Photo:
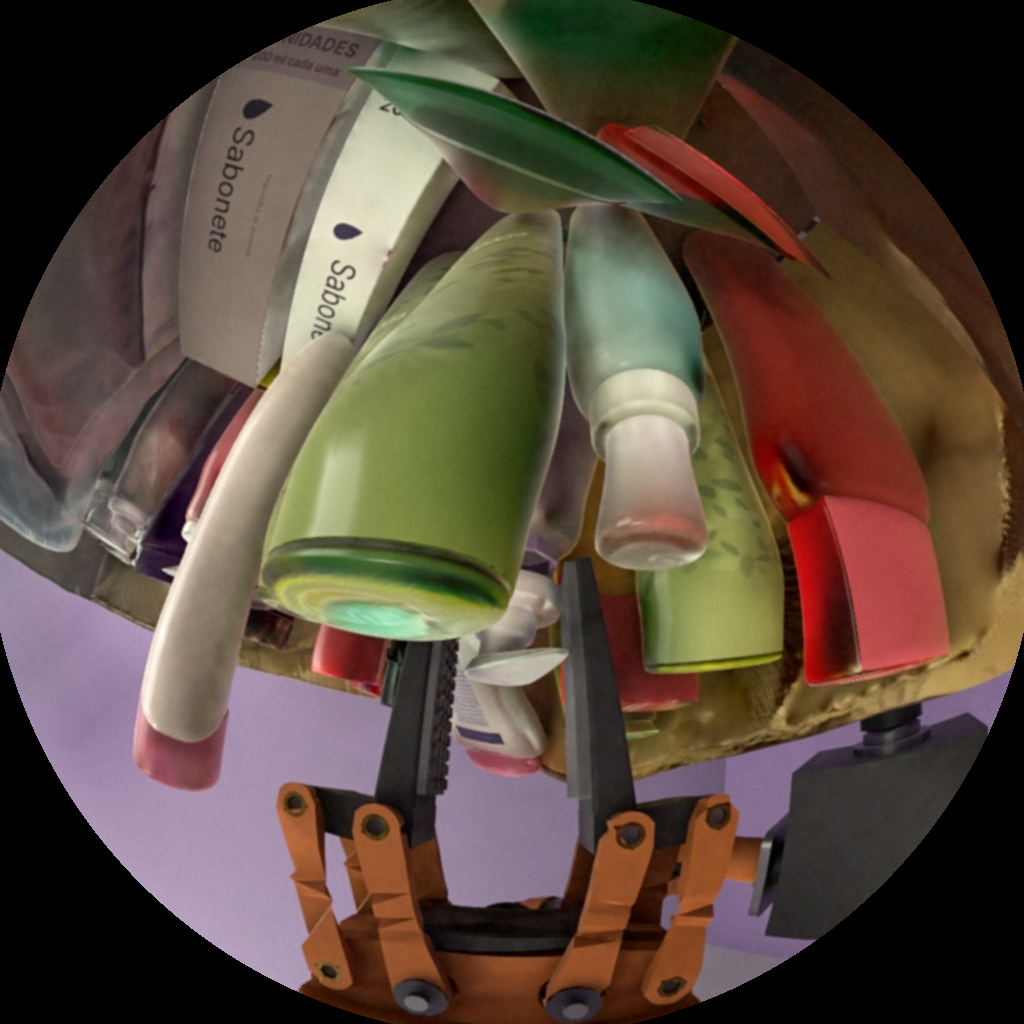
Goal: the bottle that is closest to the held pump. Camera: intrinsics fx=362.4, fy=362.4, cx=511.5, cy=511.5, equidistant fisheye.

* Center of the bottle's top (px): (515, 564)
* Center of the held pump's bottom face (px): (513, 591)
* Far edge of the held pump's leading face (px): (511, 611)
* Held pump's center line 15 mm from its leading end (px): (508, 636)
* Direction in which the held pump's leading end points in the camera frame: [0.09, -0.77, 0.64]
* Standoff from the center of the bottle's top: 6.6 mm
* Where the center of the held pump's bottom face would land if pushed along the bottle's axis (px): (515, 571)
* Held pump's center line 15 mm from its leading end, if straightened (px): (508, 638)

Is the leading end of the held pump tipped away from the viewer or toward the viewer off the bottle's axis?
Away

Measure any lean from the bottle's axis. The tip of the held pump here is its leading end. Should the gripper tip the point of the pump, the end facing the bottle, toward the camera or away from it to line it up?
Toward the camera

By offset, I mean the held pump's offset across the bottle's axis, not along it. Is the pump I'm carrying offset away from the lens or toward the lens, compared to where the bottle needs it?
It's offset away from the lens.
